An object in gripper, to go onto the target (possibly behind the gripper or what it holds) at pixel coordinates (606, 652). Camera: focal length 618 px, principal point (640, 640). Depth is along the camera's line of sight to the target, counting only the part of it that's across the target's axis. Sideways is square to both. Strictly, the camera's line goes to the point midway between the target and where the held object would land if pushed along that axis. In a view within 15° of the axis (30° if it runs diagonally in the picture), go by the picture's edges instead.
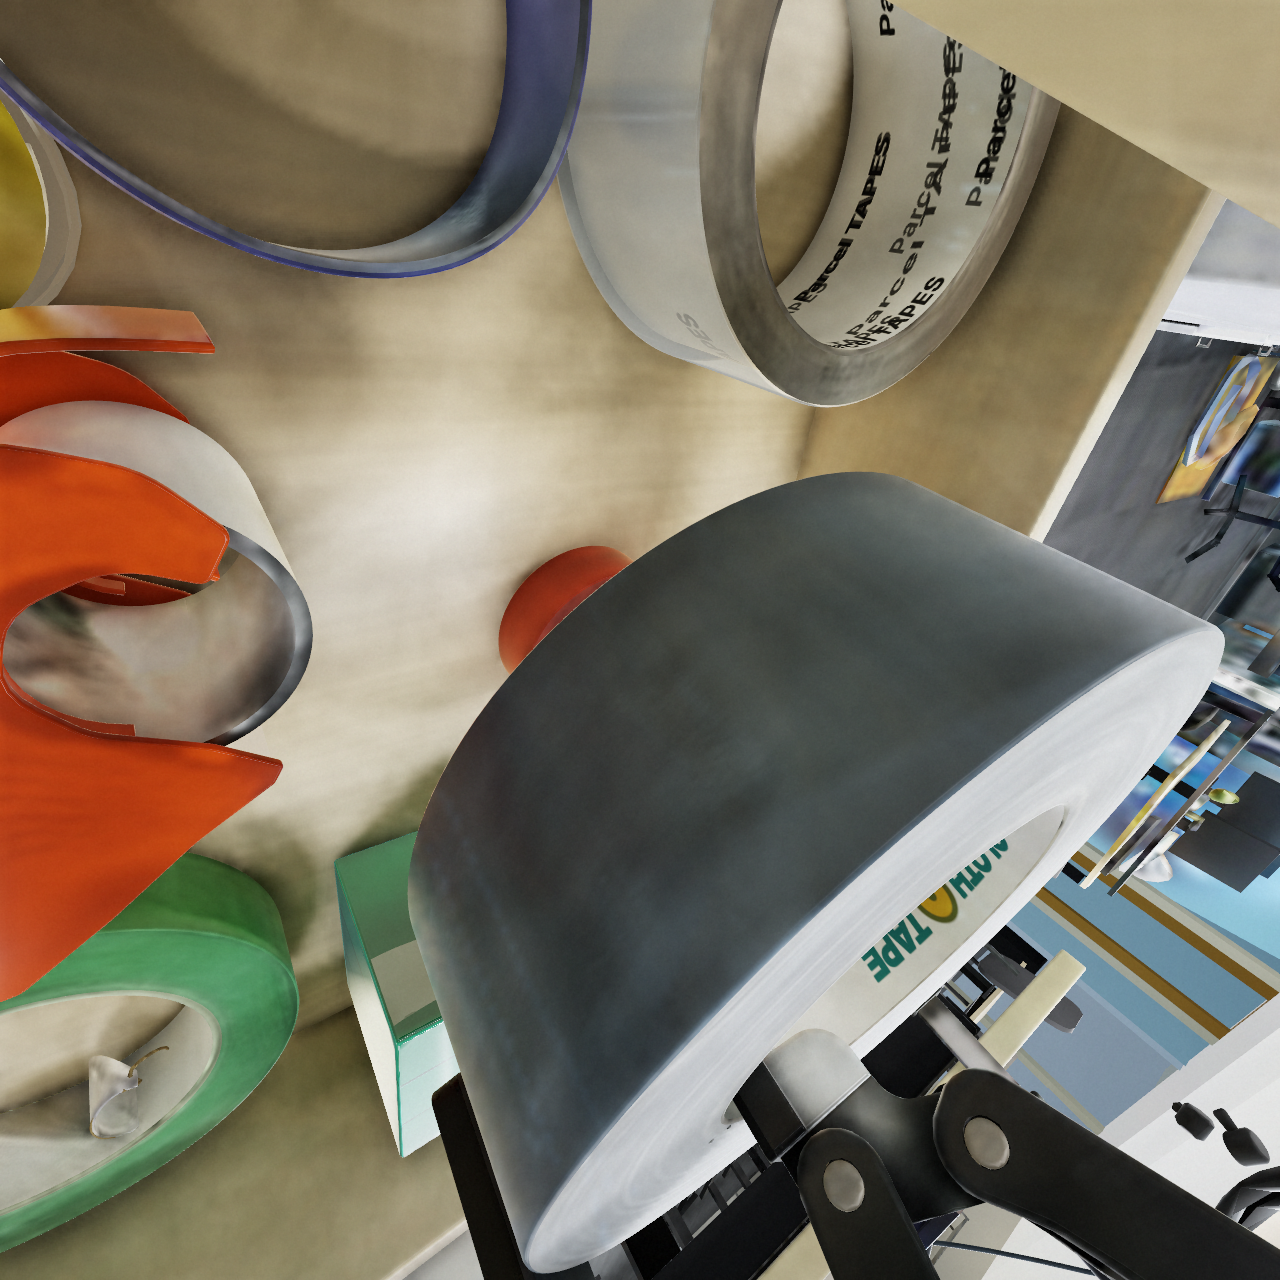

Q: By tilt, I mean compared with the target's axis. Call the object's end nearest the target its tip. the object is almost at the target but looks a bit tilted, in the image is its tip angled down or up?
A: its tip is angled up.
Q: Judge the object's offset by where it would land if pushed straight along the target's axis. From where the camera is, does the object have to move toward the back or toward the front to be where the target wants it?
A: back
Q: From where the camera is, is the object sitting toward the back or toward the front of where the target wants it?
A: front
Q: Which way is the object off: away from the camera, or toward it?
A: toward
